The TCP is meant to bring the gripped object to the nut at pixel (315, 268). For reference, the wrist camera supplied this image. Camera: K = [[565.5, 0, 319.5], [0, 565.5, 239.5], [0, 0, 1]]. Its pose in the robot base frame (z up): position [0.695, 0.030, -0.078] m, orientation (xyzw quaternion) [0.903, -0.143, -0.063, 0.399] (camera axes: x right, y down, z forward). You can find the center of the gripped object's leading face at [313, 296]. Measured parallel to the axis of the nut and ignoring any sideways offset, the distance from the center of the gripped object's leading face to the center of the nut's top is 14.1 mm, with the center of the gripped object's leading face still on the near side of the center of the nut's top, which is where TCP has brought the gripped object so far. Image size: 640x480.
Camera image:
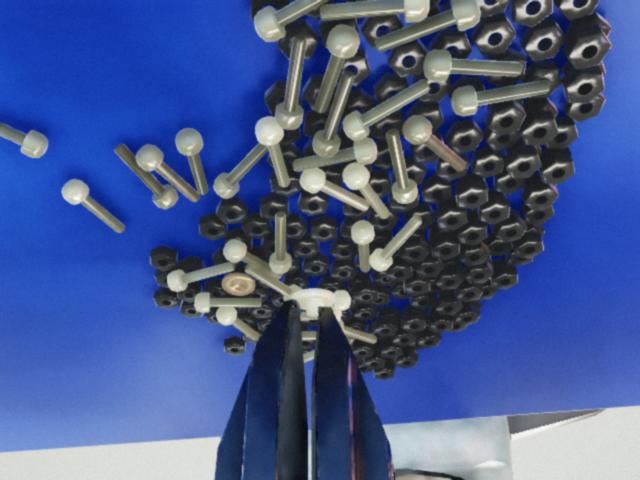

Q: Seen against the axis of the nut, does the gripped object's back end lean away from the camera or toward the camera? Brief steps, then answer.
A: If it were straight, the gripped object would be seen about 53° from end-on
It's seen about 68° from end-on
Its back end leans 68 - 53 = 15° away from the camera, so its leading end points toward the camera
Final answer: away
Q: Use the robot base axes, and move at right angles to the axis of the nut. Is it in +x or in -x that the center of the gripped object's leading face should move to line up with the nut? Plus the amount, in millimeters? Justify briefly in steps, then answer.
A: Move right ≈ 0.6 mm, along [0.95, -0.32, 0.00]
Move away from the camera ≈ 5.4 mm, along [-0.32, -0.95, 0.00]
x: 0.6 × 0.95 + 5.4 × -0.32 = -1.2 mm
Final answer: -x, 1.2 mm
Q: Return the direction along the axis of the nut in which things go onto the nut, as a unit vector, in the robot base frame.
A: [0.00, 0.00, -1.00]
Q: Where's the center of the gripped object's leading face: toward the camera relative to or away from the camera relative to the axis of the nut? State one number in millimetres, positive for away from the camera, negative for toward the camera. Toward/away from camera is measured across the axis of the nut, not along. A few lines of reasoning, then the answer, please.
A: Leading end at [313, 296], nut at [315, 268]
Gap along the axis ≈ 14.1 mm
Pushed straight on, it lands at [313, 257]
Its miss has a component of 11.9 px toward the camera
Scale that way ≈ 2.21 px/mm
Offset = 11.9 / 2.21 = 5.4 mm
Final answer: -5.4
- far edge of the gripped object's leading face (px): [313, 304]
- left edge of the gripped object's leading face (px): [291, 297]
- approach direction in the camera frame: [0.00, -0.74, 0.67]
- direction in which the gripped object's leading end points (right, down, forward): [-0.03, -0.89, 0.46]
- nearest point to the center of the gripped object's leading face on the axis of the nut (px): [315, 308]
